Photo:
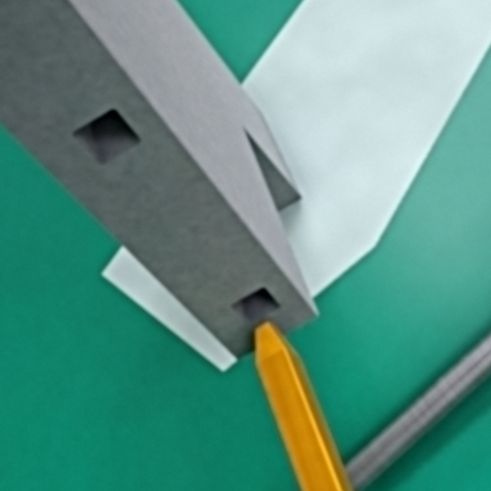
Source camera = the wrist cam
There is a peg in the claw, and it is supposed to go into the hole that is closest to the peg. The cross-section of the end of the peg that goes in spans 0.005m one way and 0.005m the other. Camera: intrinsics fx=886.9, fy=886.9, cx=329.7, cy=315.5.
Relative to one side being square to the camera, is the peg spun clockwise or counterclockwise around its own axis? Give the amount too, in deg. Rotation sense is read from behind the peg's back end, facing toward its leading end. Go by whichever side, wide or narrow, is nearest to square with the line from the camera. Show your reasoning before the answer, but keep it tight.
Across its leading end, its midline runs from (256, 332) to (273, 322)
Square to the camera, that would run from (255, 331) to (275, 323)
So it's rolled about 19° counterclockwise
=> 19° counterclockwise
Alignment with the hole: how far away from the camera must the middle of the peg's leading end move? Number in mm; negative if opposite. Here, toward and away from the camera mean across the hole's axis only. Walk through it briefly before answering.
Leading end at (265, 327), hole at (255, 305)
Gap along the axis ≈ 2.8 mm
Pushed straight in, it lands at (260, 313)
Its miss has a component of 8.8 px away from the camera
Scale that way ≈ 4.42 px/mm
Offset = 8.8 / 4.42 = 2.0 mm
=> -2.0
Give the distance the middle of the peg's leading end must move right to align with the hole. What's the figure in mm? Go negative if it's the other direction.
-0.3
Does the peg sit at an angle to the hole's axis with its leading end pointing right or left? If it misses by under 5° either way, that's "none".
none
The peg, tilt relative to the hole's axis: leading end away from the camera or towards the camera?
Towards
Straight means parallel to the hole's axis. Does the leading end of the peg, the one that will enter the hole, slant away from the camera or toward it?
toward
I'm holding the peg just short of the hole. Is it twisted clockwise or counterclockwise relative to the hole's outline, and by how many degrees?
Counterclockwise, 5 degrees.
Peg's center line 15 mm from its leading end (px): (298, 415)
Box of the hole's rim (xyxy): [229, 286, 281, 325]
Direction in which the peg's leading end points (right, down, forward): [-0.34, -0.80, 0.50]
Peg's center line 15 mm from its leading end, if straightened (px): (293, 409)
